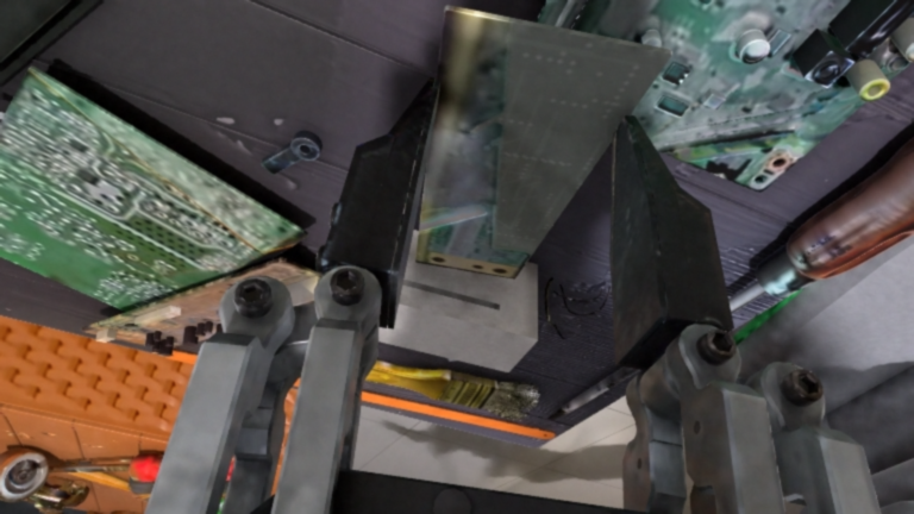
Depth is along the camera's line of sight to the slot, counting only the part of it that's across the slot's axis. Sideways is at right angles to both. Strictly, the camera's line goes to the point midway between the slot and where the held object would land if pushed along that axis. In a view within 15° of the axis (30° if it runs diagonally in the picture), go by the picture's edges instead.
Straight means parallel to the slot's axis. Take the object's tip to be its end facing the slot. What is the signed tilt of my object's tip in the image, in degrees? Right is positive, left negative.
3°
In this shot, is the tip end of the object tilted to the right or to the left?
It's tilted to the right.
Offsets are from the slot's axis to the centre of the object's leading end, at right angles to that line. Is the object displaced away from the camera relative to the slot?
Yes
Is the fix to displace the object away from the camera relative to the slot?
No
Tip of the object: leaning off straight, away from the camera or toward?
Away
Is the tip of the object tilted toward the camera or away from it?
away
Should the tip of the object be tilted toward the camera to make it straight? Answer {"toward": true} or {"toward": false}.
{"toward": true}
